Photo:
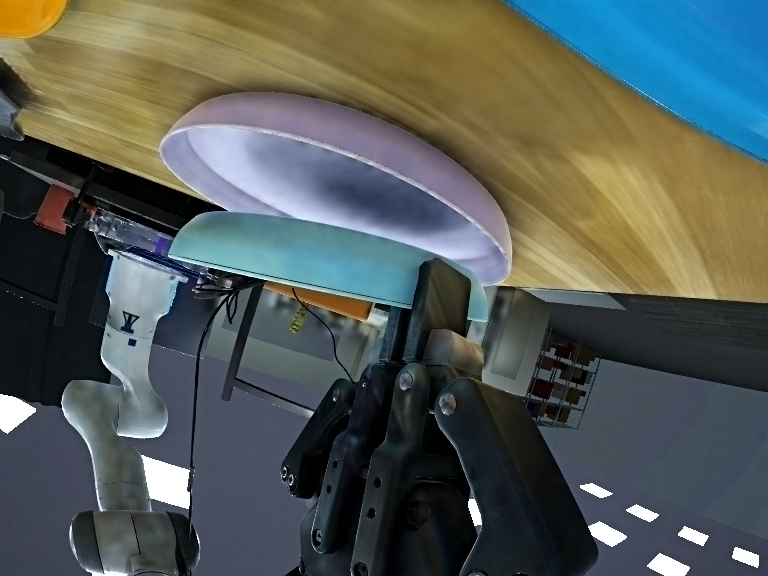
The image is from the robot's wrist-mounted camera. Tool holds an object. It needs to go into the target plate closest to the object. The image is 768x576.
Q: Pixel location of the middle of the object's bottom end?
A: (335, 250)
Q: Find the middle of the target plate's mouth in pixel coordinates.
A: (327, 227)
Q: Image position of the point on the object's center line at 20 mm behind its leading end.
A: (328, 283)
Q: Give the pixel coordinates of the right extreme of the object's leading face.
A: (463, 279)
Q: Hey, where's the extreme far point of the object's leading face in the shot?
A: (328, 259)
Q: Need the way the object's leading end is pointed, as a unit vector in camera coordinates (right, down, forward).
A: [0.20, -0.98, 0.03]
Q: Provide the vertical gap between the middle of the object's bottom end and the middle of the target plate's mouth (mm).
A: 17.6 mm
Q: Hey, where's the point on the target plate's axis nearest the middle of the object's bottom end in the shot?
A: (319, 251)
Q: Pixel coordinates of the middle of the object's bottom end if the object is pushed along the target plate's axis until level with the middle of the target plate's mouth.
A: (345, 222)
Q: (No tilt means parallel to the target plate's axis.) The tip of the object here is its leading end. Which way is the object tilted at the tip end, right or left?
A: Left
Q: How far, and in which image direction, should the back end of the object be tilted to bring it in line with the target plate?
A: 7.8° to the left
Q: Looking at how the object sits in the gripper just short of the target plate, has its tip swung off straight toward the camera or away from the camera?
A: Its tip has swung 2.3° toward the camera.
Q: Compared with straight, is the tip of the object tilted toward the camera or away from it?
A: The tip is tilted 2.3° toward the camera.
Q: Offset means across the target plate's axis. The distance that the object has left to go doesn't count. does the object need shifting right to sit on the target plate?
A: no
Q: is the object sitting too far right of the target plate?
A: yes
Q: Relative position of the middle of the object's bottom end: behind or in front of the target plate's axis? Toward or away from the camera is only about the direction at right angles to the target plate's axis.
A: In front
